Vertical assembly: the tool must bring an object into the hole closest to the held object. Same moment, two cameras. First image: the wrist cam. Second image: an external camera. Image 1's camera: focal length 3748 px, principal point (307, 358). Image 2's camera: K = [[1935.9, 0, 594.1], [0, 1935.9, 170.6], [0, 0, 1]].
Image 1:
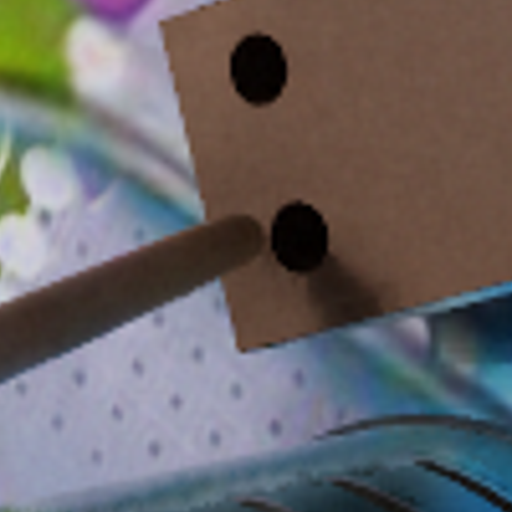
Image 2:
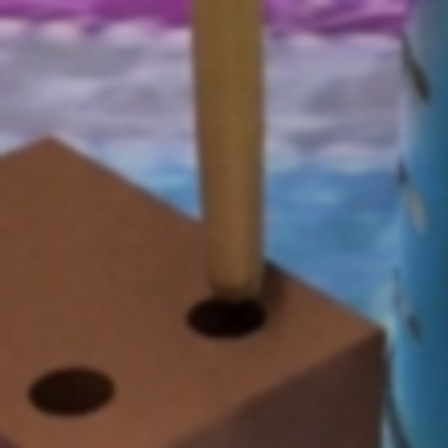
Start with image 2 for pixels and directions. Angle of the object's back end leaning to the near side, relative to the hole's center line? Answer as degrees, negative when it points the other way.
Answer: -13
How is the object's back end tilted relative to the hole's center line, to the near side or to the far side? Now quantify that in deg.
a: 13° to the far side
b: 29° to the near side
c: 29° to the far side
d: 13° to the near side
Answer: a
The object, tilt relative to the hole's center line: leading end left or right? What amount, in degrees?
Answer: right, 1°
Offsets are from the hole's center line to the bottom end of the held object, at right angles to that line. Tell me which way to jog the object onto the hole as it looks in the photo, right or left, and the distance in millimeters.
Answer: Left, 0.7 millimeters
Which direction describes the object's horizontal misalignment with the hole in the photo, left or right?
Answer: Right
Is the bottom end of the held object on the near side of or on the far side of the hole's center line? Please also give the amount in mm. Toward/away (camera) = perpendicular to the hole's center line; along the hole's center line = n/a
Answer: near side, 2.9 mm
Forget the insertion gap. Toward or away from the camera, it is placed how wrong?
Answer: Too much toward the camera
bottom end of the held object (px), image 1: (249, 234)
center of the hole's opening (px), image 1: (299, 238)
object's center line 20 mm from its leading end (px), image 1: (152, 277)
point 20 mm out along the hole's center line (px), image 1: (162, 261)
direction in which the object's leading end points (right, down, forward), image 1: [0.41, -0.22, 0.89]
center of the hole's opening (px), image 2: (226, 317)
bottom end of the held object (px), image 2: (235, 299)
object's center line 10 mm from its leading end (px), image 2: (231, 184)
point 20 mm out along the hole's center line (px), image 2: (225, 110)
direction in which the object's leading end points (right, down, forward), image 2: [-0.02, 0.96, 0.27]
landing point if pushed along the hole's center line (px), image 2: (235, 336)
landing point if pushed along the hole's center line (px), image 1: (273, 229)
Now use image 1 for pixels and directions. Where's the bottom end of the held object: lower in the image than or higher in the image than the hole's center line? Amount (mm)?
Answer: higher, 1.1 mm
